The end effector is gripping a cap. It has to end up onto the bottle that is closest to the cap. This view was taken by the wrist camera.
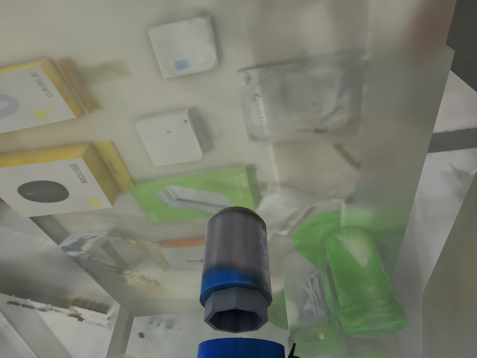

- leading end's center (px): [241, 347]
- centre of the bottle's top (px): [235, 321]
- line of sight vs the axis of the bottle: 68.1°
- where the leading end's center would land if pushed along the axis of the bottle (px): [240, 318]
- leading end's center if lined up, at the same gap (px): [235, 350]
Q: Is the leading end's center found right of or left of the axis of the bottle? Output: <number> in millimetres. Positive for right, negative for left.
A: 2
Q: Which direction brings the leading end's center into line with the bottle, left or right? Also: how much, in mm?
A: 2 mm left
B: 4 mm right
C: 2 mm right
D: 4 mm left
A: A
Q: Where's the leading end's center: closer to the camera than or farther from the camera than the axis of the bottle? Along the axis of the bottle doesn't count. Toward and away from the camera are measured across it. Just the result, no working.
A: closer
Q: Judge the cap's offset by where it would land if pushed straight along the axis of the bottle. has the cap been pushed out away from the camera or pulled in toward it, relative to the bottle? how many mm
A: pulled in toward the camera, 2 mm
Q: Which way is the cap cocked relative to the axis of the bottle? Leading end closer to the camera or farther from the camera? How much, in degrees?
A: 7.2° closer
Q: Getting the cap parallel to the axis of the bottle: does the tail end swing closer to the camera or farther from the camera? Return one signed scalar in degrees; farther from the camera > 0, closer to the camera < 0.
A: -7.2
